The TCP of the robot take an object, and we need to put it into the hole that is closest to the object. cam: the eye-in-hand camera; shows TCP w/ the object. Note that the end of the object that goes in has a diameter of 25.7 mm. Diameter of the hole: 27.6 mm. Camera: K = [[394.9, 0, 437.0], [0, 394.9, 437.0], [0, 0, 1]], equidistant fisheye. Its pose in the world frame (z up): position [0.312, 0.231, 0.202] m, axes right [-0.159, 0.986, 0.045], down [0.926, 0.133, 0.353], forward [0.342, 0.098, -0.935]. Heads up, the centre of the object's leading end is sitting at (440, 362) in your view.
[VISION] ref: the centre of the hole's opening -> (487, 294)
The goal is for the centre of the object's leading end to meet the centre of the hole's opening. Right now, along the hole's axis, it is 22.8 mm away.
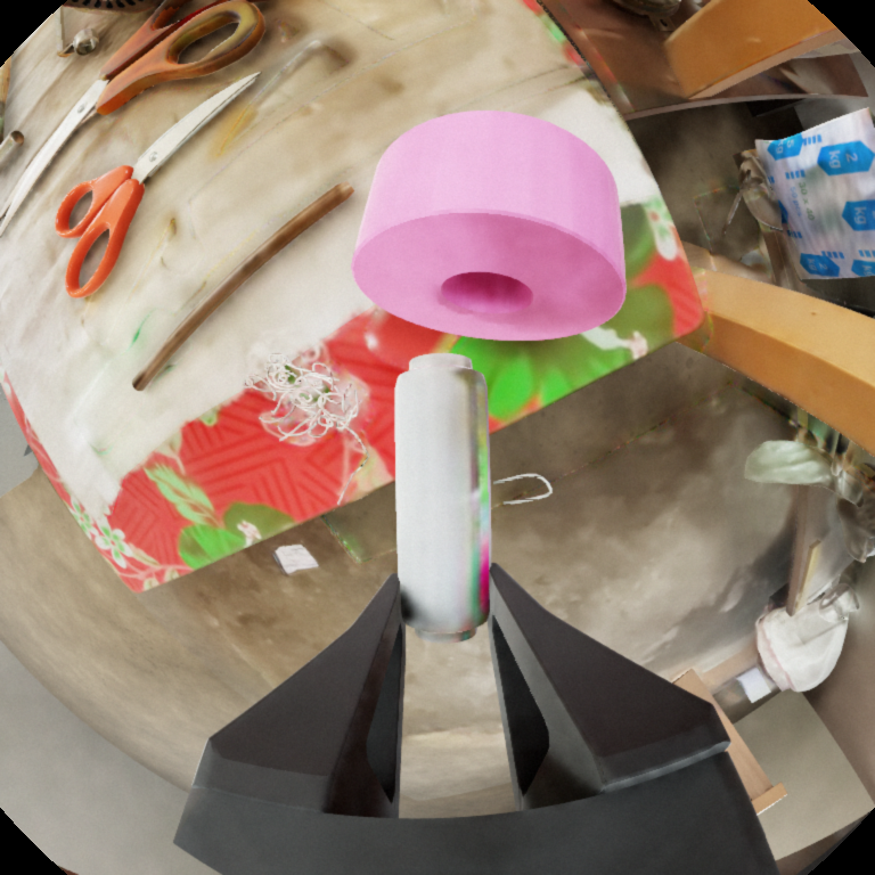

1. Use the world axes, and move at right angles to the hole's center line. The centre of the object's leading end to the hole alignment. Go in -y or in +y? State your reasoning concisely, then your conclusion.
Move right ≈ 11.1 mm, along [-0.06, 0.99, 0.12]
Move away from the camera ≈ -0.6 mm, along [0.42, 0.13, -0.90]
y: 11.1 × 0.99 + -0.6 × 0.13 = 10.9 mm
So: +y

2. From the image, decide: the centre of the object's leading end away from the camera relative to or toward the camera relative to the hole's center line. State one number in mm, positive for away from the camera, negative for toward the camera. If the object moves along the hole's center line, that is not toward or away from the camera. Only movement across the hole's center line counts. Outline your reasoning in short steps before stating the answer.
Leading end at (440, 362), hole at (487, 294)
Gap along the axis ≈ 22.8 mm
Pushed straight in, it lands at (449, 290)
Its miss has a component of 0.8 px away from the camera
Scale that way ≈ 1.45 px/mm
Offset = 0.8 / 1.45 = 0.6 mm
So: 0.6

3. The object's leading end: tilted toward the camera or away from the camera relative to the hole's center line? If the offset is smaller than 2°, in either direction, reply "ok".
ok

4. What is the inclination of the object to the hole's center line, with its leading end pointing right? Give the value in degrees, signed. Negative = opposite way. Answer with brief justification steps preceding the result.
Leading end at (440, 362)
50 mm back along its center line: (444, 541)
If it were straight, that would be at (417, 539)
The difference has a component of 26.6 px right
At about 3.64 px/mm, that's 26.6 / 3.64 = 7.3 mm
Its tail end leans asin(7.3 / 50) = 8° that way, so its leading end points left
So: -8

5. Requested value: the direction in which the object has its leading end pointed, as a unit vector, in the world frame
[-0.89, -0.14, -0.44]

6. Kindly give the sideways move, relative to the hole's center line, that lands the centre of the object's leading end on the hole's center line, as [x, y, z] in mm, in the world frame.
[-0.9, 10.9, 1.9]
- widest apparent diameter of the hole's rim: 93 px
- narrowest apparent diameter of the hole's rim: 40 px
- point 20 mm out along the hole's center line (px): (480, 357)
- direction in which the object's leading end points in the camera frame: [-0.02, -1.00, 0.10]
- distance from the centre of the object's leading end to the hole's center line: 11.1 mm
